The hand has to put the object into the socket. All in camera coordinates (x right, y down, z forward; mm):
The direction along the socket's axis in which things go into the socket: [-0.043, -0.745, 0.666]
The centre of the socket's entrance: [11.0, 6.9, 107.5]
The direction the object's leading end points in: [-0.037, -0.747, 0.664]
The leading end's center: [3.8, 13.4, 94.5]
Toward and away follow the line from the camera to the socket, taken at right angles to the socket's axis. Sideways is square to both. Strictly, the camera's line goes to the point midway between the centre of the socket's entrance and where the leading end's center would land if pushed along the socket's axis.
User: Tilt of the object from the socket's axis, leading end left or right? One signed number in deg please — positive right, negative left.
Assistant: 0.3
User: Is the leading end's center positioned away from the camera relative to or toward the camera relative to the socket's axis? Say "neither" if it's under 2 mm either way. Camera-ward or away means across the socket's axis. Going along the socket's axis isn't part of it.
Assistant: Toward
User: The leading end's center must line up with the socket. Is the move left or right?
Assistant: Right
